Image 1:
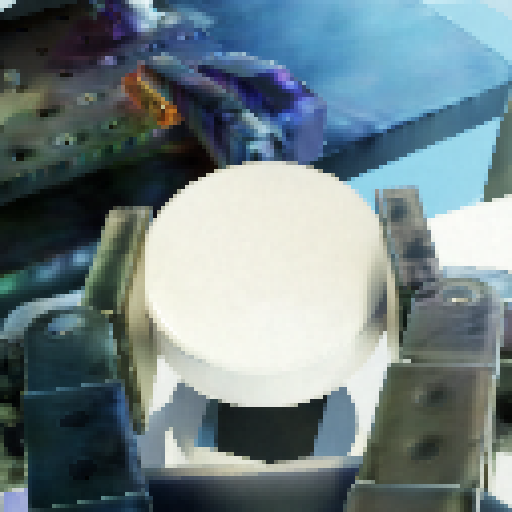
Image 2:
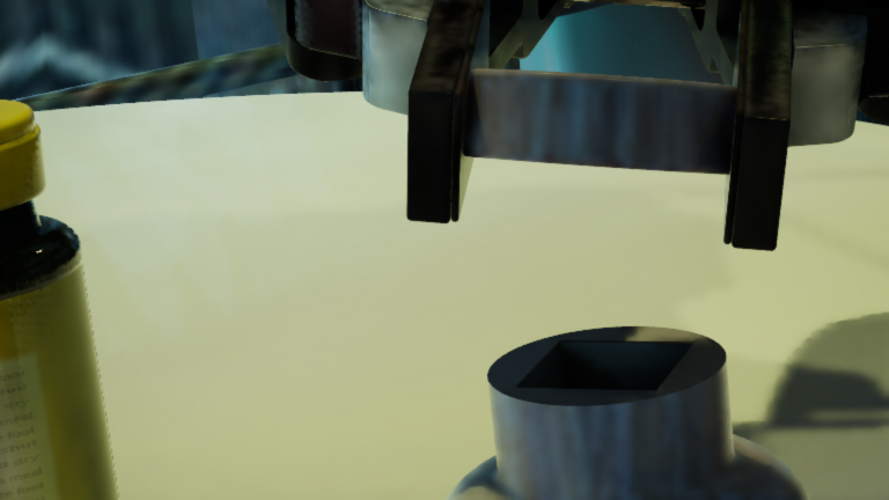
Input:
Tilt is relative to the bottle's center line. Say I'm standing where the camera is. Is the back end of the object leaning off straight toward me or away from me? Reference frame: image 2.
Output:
Away

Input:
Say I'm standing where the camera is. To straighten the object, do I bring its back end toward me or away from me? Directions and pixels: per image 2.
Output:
Toward

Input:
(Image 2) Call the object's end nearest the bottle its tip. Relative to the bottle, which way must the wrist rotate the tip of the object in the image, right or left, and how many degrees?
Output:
Right, 9 degrees

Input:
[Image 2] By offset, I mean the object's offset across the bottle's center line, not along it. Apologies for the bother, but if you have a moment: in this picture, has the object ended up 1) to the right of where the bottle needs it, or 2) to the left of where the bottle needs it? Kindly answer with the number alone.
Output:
1

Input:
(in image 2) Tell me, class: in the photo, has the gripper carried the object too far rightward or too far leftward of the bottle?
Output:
It has carried it too far rightward.

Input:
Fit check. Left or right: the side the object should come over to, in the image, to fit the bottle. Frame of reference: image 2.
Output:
Left
